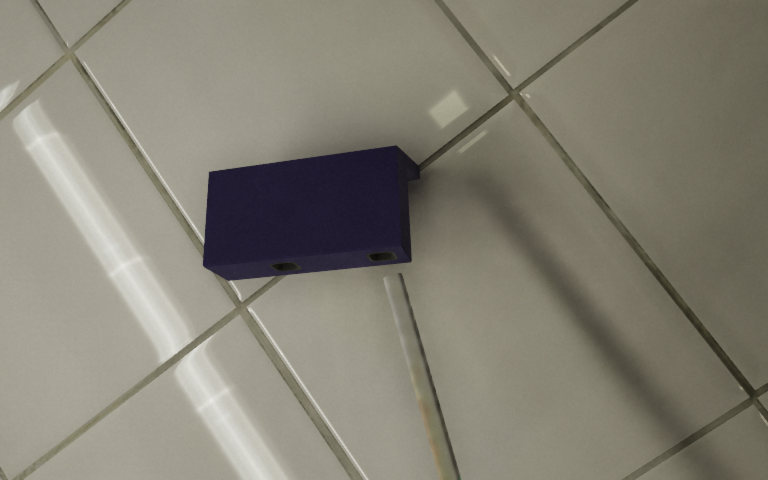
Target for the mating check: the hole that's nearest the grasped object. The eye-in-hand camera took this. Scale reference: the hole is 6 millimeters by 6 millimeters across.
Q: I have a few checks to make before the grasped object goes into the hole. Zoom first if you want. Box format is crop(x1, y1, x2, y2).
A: crop(310, 200, 480, 370)
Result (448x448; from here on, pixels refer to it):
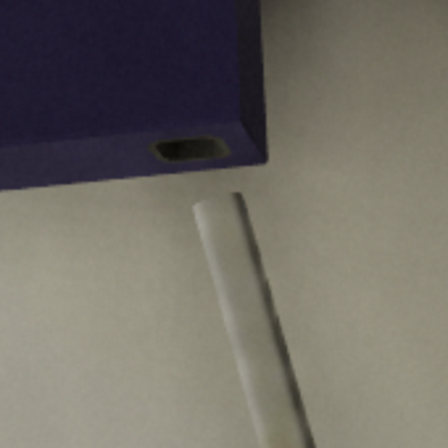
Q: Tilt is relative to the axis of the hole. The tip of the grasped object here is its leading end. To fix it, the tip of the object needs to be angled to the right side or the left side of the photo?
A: It needs to be angled to the right side.
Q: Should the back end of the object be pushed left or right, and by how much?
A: Left, 13°
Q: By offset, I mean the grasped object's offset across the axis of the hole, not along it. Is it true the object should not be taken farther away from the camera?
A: Yes
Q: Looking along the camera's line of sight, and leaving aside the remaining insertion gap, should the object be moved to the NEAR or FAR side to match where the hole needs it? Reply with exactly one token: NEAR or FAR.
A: NEAR
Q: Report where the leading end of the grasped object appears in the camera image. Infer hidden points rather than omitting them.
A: (219, 205)
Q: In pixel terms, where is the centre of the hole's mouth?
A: (189, 149)
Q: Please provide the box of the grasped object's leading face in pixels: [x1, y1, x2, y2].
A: [190, 189, 247, 220]
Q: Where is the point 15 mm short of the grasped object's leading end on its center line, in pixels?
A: (261, 353)
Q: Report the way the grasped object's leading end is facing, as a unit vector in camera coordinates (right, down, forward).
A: [-0.25, -0.88, 0.41]
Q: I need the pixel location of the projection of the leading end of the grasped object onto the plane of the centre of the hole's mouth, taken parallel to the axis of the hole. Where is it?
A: (217, 154)
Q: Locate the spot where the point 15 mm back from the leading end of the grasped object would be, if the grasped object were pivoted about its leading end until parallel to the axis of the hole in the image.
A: (225, 362)
